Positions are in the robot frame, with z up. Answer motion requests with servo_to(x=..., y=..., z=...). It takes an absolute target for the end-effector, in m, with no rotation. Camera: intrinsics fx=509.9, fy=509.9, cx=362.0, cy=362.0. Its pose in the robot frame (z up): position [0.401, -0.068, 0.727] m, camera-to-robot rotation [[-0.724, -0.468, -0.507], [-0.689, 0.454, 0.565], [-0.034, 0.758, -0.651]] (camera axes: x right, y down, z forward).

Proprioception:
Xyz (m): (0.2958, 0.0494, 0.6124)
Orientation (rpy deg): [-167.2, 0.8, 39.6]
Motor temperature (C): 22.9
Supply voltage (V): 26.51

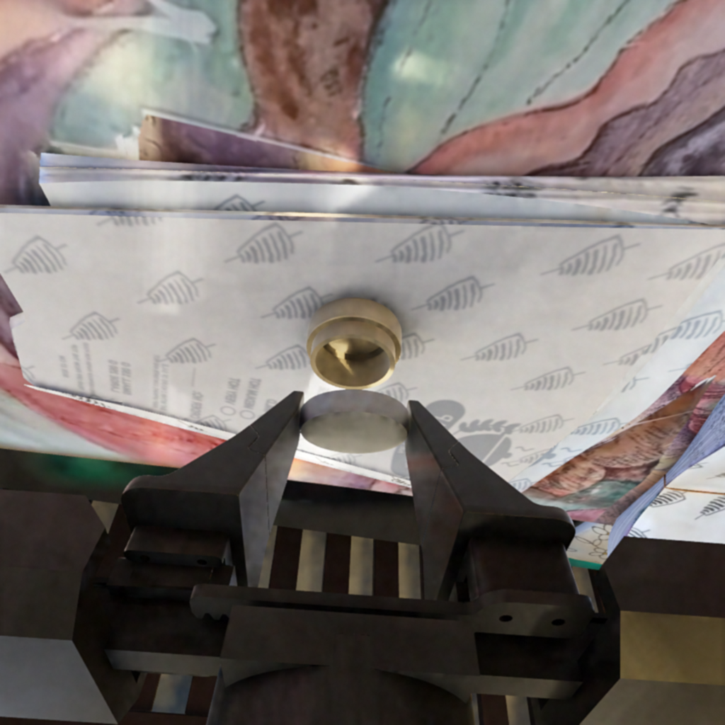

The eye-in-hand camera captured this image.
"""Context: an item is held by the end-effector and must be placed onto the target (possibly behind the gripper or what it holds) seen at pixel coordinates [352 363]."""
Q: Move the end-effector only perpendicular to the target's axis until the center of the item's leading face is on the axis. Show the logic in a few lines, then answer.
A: Now at (0.2958, 0.0494, 0.6124)
Move by (0.0015, 0.0011, 0.0000)
x: 0.2958 + 0.0015 = 0.2973
y: 0.0494 + 0.0011 = 0.0505
z: 0.6124 + 0.0000 = 0.6124
Answer: servo_to(x=0.2973, y=0.0505, z=0.6124)
